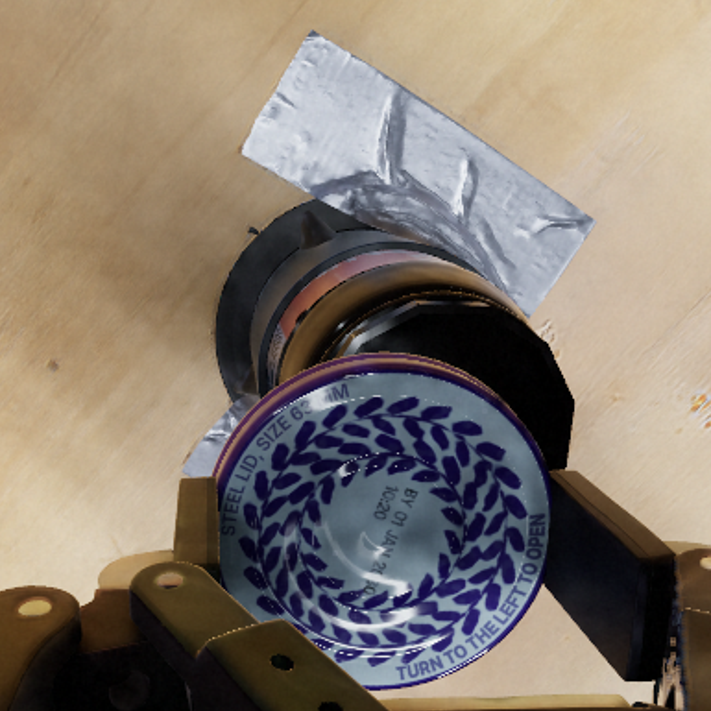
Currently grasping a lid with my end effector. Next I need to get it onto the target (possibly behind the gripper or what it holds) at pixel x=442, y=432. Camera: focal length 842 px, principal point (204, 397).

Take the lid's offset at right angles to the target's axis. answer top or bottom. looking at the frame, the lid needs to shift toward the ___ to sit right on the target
top
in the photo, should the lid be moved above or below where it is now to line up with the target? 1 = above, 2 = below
1
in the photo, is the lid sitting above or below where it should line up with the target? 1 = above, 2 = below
2
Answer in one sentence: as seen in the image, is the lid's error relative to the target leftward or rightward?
Its error is leftward.
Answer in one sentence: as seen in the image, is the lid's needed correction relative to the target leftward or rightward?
Its needed correction is rightward.
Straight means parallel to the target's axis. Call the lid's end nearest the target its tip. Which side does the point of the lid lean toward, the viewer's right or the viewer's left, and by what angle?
The viewer's left, 2°
